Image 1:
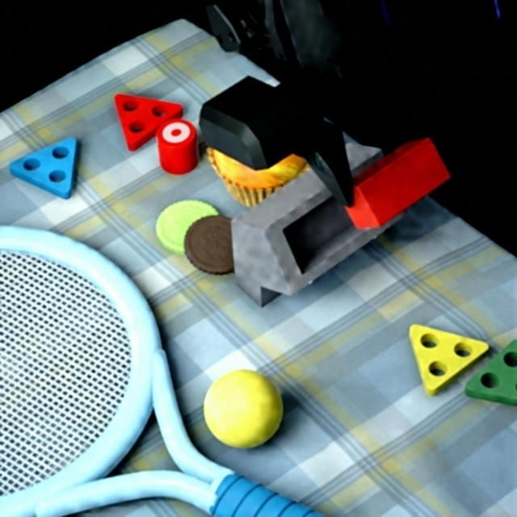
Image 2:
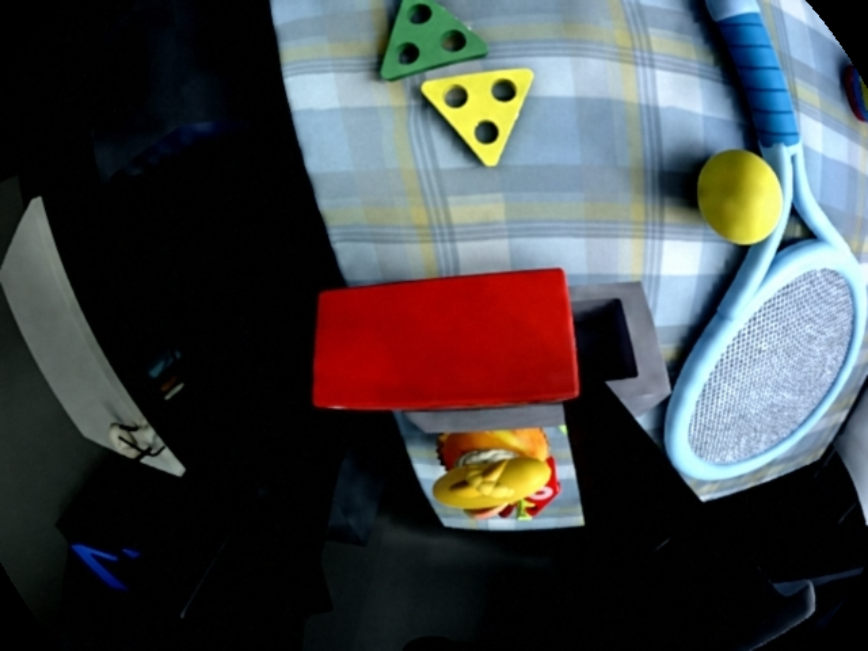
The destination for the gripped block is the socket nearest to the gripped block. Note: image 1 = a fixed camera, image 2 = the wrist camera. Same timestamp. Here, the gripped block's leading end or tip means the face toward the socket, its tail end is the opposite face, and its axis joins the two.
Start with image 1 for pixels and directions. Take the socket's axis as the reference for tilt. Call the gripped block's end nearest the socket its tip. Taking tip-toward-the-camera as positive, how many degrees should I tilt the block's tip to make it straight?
10 degrees
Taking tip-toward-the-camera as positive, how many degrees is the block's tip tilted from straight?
-10 degrees
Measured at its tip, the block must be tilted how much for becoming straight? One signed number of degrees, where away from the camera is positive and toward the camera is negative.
-10°
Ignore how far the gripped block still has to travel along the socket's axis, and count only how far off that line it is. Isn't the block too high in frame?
Yes
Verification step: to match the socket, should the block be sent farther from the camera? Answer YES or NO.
NO
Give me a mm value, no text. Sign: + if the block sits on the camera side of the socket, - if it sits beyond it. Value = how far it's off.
-14.2
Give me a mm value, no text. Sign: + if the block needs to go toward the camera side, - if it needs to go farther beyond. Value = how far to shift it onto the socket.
14.2
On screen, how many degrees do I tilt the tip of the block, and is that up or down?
9°, up
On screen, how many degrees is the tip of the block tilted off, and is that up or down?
9°, down
